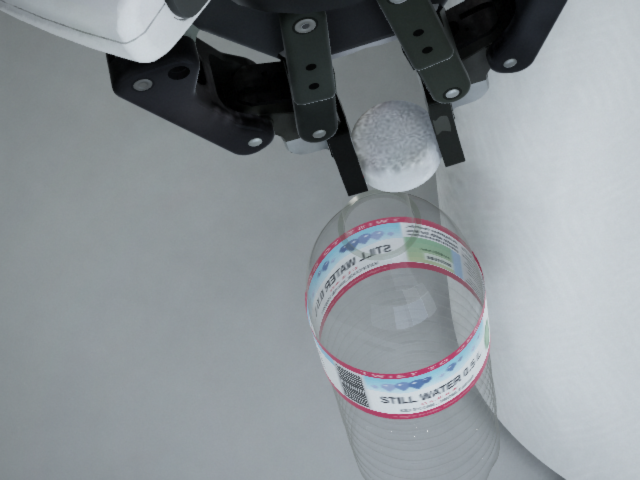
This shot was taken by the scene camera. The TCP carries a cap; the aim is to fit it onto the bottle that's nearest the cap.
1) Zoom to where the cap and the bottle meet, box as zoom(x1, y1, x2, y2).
zoom(310, 70, 510, 270)
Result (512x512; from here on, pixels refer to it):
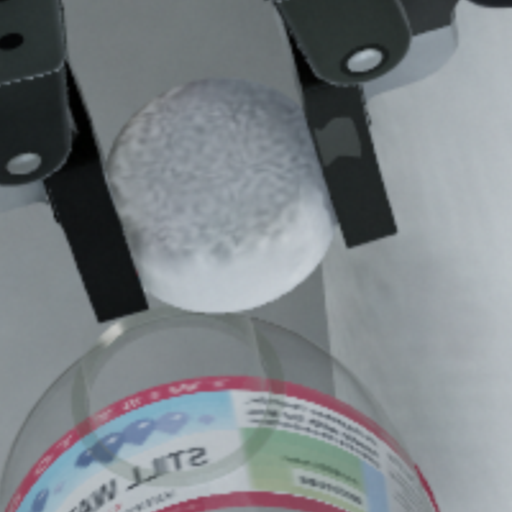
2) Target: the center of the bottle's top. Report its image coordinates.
[168, 349]
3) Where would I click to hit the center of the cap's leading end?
[226, 215]
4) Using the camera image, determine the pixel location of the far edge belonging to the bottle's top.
[154, 277]
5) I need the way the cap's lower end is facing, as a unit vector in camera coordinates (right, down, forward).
[0.20, 0.46, 0.87]
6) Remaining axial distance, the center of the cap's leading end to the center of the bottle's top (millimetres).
14.6 mm
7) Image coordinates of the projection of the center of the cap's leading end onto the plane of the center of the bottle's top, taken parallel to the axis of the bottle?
[238, 281]
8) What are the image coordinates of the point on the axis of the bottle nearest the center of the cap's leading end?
[154, 285]
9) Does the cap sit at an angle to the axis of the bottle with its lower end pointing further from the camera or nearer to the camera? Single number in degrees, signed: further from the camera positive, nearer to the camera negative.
+3
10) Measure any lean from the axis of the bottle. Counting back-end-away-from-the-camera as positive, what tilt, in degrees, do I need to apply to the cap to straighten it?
3 degrees
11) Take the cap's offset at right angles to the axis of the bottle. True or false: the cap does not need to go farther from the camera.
True
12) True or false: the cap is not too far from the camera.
False
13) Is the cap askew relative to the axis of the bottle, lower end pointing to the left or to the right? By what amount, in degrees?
4 degrees right
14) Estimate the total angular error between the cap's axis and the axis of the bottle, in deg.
5
